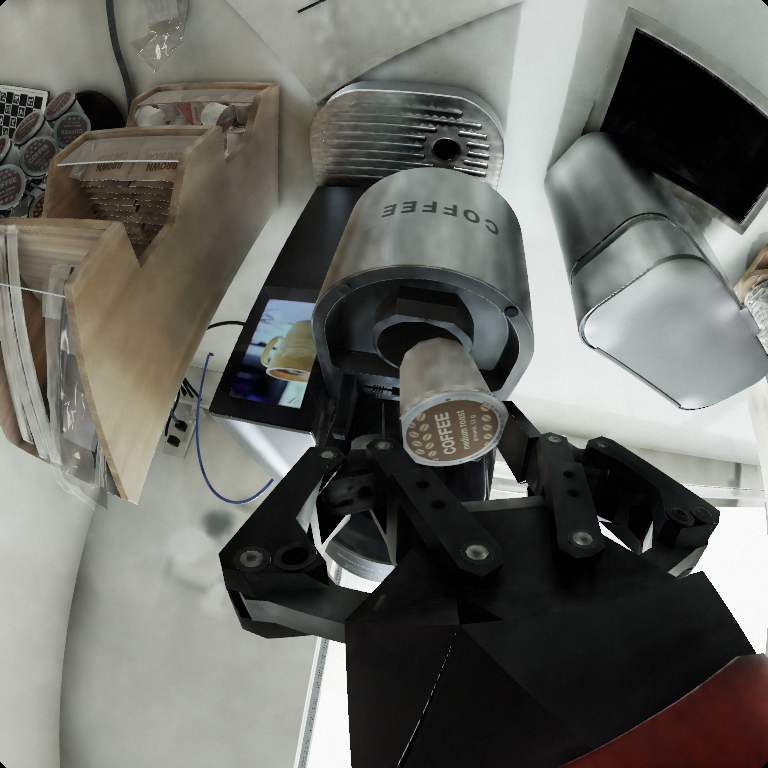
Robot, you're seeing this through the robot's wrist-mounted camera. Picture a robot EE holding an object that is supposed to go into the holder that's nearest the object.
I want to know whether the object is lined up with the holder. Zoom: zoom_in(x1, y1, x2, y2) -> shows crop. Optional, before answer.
zoom_in(320, 260, 560, 500)
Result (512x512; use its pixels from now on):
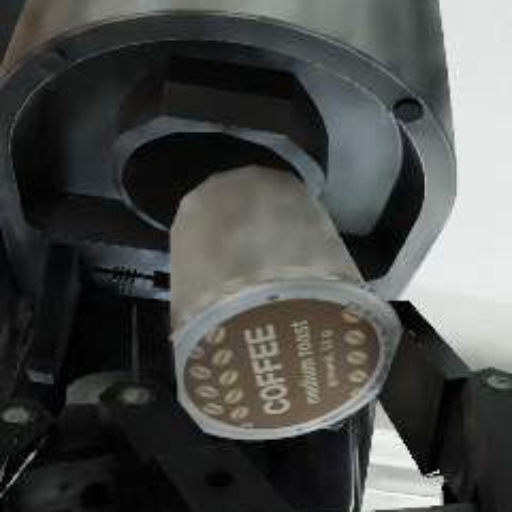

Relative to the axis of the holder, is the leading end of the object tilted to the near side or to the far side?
far side

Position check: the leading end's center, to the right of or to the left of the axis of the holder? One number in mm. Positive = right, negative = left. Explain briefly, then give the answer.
Leading end at [246, 225], holder at [214, 189]
Gap along the axis ≈ 9.2 mm
Pushed straight in, it lands at [249, 193]
Its miss has a component of 36.1 px right
Scale that way ≈ 4.06 px/mm
Offset = 36.1 / 4.06 = 8.9 mm
=> +8.9
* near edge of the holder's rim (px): [219, 130]
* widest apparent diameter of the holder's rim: 185 px
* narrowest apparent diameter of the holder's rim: 107 px
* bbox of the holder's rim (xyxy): [122, 130, 306, 239]
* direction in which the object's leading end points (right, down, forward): [-0.07, -0.69, 0.72]
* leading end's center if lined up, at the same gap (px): [209, 220]
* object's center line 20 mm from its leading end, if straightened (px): [238, 298]
